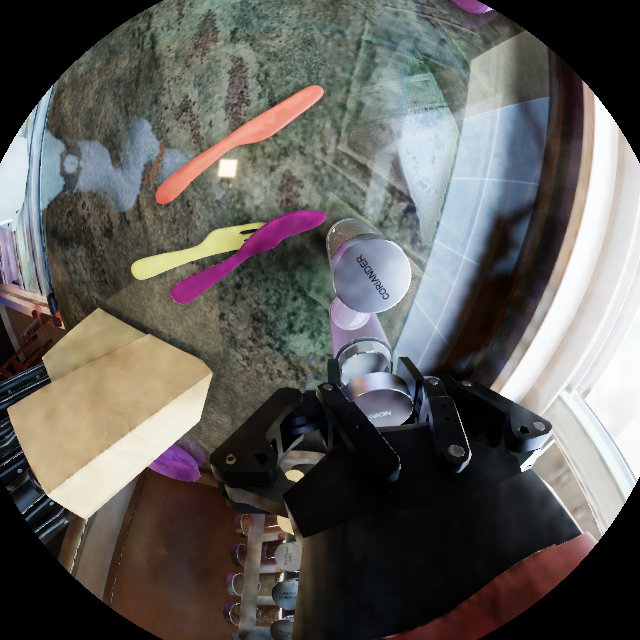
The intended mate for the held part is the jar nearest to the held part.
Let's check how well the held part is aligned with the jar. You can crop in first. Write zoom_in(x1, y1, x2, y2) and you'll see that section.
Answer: zoom_in(300, 320, 430, 450)
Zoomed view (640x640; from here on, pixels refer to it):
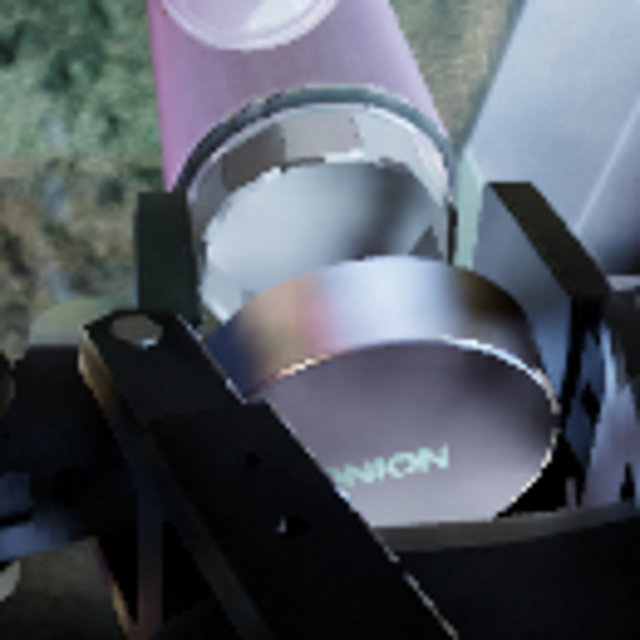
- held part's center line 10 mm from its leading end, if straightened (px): (376,448)
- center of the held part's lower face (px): (361,385)
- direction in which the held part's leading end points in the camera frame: [0.00, -0.51, 0.86]
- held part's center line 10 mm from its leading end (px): (374,449)
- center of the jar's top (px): (328,257)
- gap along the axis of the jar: 25.8 mm
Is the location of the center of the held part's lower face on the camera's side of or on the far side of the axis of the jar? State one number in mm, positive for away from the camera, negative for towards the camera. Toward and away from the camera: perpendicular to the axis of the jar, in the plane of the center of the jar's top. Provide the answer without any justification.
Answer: -2.1
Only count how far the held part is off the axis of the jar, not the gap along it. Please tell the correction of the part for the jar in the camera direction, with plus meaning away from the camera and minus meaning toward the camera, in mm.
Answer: +2.1 mm
